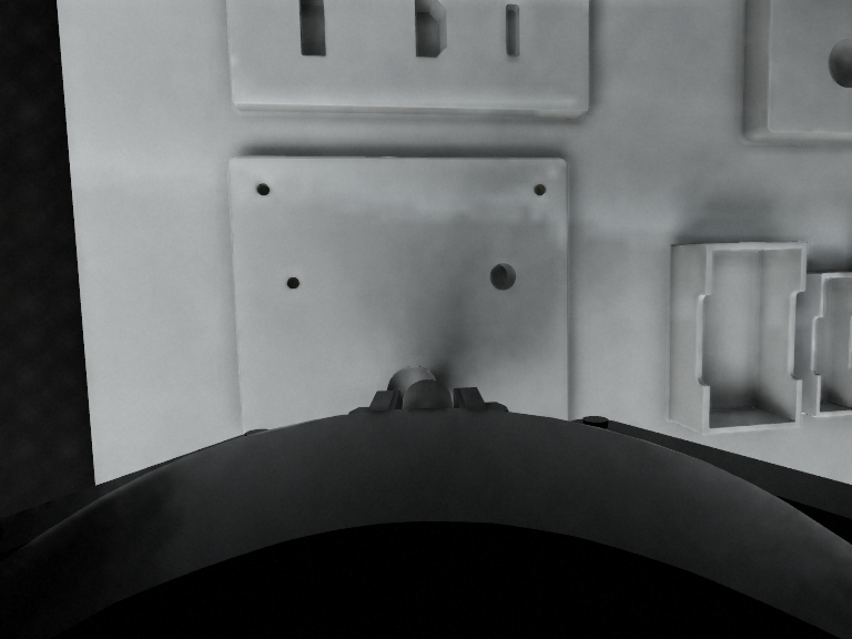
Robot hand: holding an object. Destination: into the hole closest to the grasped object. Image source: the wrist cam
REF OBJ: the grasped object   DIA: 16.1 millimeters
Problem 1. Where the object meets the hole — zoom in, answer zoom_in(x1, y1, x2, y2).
zoom_in(350, 310, 500, 460)
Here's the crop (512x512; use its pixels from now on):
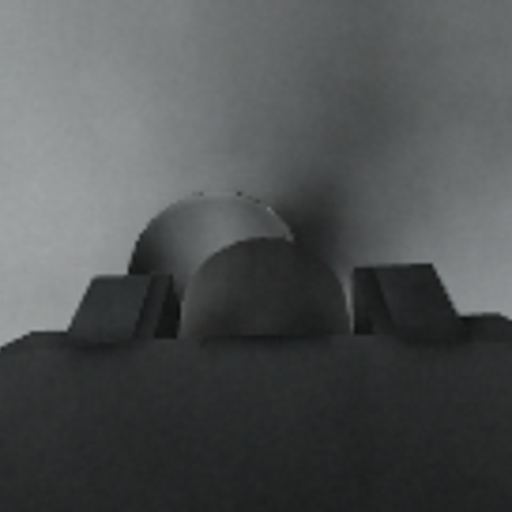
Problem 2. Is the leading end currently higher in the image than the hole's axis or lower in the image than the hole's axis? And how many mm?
Lower, 2.6 mm
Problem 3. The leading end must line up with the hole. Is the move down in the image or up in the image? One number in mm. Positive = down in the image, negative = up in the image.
-2.6
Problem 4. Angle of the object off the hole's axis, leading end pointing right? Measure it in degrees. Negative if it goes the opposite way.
9
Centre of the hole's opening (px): [215, 278]
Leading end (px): [264, 317]
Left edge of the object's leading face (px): [180, 316]
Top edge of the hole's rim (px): [215, 191]
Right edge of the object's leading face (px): [348, 318]
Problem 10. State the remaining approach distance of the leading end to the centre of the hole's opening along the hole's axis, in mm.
Hard to tell from nearly end-on: about 0 to 12 mm. A side view would settle it.
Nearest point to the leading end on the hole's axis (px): [224, 291]
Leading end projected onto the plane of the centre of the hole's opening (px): [254, 303]
